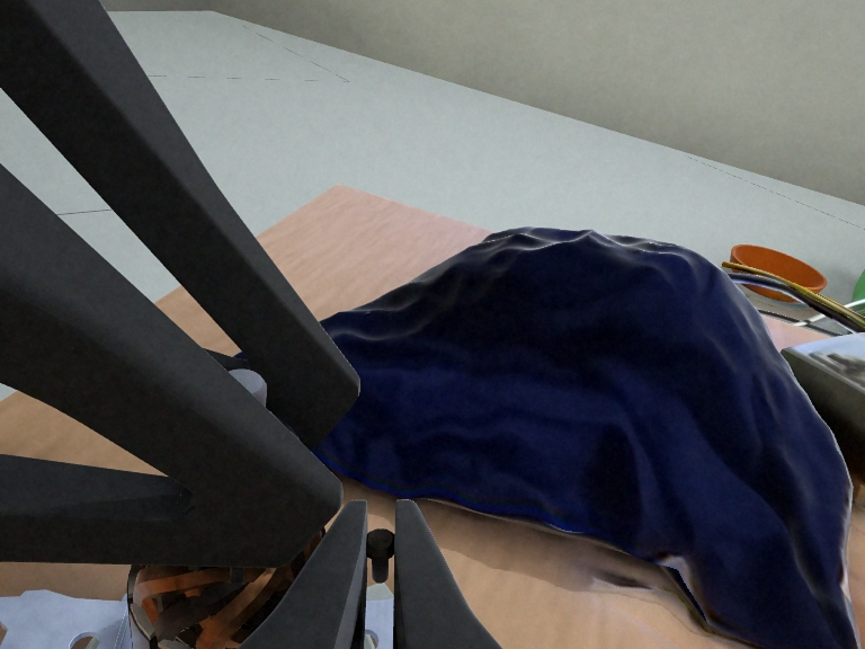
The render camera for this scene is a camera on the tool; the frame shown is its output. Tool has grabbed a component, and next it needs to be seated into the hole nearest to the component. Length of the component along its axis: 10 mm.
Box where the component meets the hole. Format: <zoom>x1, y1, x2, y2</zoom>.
<zoom>300, 469, 480, 649</zoom>
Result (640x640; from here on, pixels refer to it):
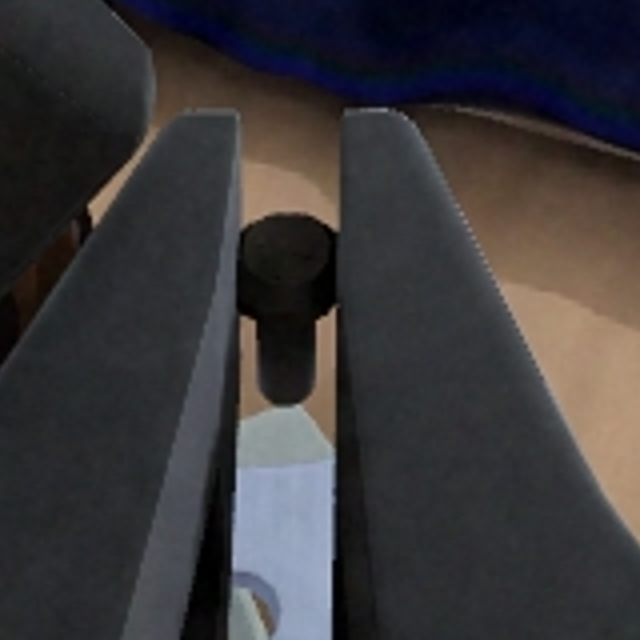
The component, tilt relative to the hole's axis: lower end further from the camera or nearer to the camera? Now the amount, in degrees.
2° further
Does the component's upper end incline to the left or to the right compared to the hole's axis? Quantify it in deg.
8° left
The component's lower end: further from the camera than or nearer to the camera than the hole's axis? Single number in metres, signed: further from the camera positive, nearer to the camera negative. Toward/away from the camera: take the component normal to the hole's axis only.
0.002
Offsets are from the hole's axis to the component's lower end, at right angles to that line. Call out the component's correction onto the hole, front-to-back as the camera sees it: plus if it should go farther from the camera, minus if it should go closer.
-2 mm
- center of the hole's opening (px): (235, 610)
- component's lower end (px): (286, 387)
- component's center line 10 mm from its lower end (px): (286, 247)
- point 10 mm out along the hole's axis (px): (263, 490)
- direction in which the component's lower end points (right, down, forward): [-0.04, 0.84, 0.54]
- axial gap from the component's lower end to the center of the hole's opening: 0.015 m
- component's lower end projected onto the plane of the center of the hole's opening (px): (245, 566)
